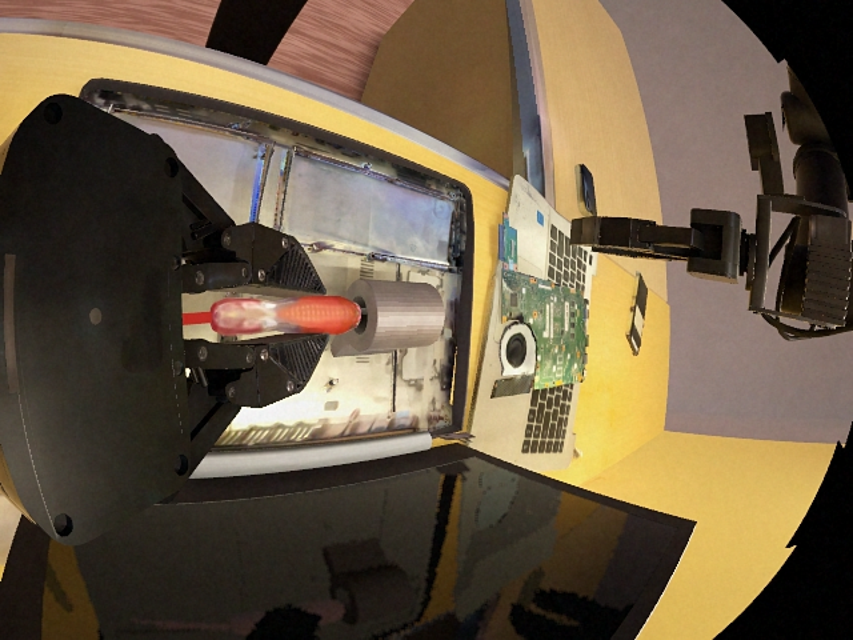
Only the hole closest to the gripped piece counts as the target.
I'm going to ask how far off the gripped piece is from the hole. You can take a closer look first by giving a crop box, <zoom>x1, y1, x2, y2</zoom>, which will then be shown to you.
<zoom>190, 250, 390, 450</zoom>
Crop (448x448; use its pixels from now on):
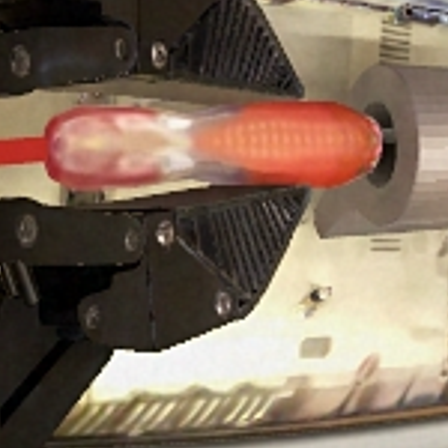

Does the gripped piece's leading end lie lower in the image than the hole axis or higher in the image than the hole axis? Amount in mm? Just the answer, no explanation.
0.7 mm higher

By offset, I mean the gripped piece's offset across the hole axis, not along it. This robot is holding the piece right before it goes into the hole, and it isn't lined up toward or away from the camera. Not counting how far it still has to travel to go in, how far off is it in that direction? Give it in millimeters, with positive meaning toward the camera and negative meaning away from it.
+8.0 mm

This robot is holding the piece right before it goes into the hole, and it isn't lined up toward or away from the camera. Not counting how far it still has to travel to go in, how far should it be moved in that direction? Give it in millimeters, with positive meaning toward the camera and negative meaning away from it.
-8.0 mm

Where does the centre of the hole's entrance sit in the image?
(376, 144)

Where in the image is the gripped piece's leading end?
(372, 142)

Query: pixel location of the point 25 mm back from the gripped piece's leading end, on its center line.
(290, 144)

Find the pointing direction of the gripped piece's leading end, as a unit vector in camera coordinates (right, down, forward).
[0.77, -0.03, 0.64]

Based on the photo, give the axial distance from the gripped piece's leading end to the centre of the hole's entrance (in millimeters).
5.5

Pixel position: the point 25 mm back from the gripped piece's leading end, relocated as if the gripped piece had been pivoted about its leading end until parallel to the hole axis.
(290, 143)

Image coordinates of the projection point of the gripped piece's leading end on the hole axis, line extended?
(359, 144)

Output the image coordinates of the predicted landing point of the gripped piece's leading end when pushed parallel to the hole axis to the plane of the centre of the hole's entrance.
(390, 142)
